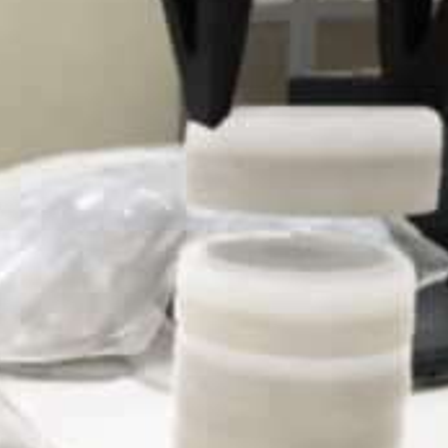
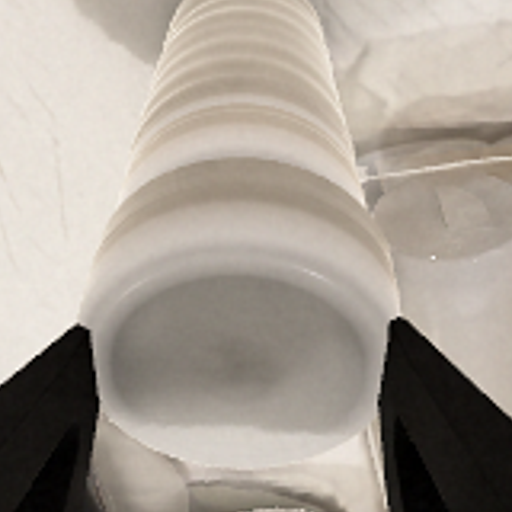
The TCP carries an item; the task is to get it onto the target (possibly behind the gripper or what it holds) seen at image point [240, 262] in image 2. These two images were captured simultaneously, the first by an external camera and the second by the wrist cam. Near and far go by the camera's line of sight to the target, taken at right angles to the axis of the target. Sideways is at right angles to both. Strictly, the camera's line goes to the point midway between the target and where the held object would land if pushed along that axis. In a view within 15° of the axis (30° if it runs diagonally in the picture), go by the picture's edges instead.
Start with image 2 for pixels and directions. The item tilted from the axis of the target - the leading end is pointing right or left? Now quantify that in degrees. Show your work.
Leading end at [243, 284]
20 mm back along its center line: [238, 369]
If it were straight, that would be at [241, 366]
The difference has a component of 3.0 px left
At about 6.4 px/mm, that's 3.0 / 6.4 = 0.5 mm
Its tail end leans asin(0.5 / 20) = 1° that way, so its leading end points right
So: Right, 1°
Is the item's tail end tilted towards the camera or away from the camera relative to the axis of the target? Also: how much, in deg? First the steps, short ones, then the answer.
If it were straight, the item would be seen about 39° from end-on
It's seen about 41° from end-on
Its tail end leans 41 - 39 = 2° away from the camera, so its leading end points towards the camera
So: Away, 2°
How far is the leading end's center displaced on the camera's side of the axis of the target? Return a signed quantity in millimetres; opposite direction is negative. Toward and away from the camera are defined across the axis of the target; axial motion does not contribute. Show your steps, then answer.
Image 2: leading end at [243, 284], target at [240, 262]
Image 1: leading end at [302, 201], target at [292, 249]
Let g be the gap along the axis, d the offset away from image 2's camera, and s the offset to the right in image 2
s ≈ 0.6 mm
In image 2 it looks 3.8 mm out along the axis: 0.61 g + 0.79 d = 3.8
In image 1 it looks 11.1 mm out along the axis: 0.98 g + 0.19 d - 0.09 s = 11.1
Solving: g = 12.3 mm, d = -4.7 mm
So: 4.7
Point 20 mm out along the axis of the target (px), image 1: [297, 165]
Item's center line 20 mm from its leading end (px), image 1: [308, 111]
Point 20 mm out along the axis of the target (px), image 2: [238, 333]
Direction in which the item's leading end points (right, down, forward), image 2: [0.02, -0.52, 0.85]
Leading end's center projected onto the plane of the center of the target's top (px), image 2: [244, 244]
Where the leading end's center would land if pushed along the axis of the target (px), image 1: [298, 254]
